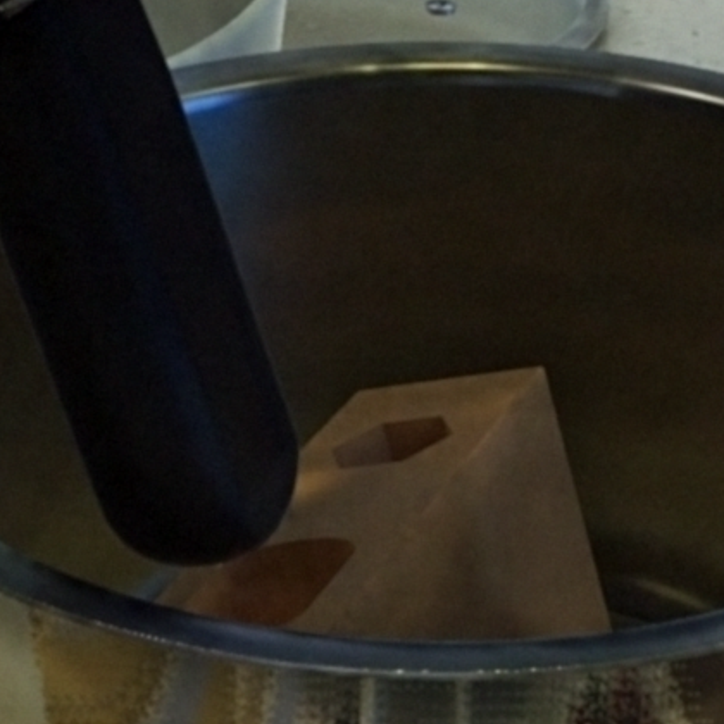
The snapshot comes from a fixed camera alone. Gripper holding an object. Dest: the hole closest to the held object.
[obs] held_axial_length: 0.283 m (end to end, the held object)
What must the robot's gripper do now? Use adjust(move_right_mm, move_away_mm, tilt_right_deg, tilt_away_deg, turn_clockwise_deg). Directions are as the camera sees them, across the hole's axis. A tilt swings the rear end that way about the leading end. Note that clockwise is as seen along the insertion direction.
adjust(2.2, 6.6, 3, -3, 0)
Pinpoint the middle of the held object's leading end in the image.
[233, 555]
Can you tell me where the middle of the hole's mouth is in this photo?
[261, 588]
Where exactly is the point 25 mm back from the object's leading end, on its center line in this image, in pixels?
[165, 380]
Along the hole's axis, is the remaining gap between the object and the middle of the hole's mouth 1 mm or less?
No
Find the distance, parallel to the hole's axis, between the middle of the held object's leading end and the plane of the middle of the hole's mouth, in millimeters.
8.1 mm
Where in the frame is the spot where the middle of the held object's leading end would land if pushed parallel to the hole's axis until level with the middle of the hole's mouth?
[251, 609]
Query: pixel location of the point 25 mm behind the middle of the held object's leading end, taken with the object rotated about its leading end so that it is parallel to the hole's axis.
[175, 379]
